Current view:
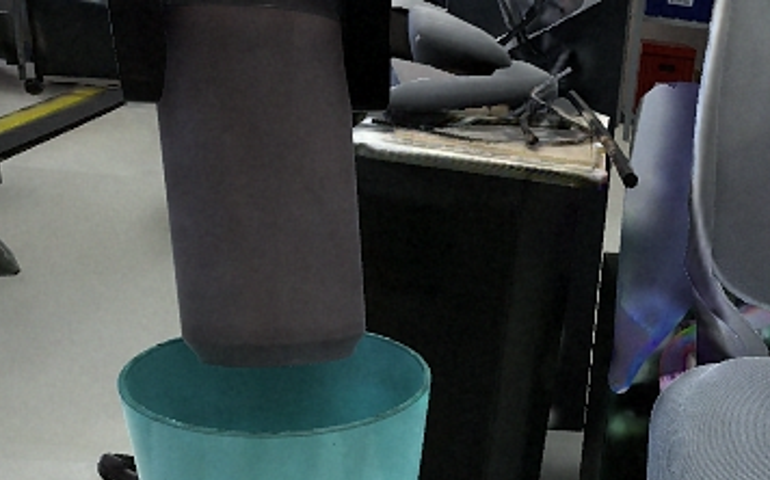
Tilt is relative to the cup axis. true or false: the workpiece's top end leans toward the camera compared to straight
false

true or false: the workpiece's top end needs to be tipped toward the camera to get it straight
true

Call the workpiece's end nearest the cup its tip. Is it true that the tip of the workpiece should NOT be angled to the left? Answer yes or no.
no
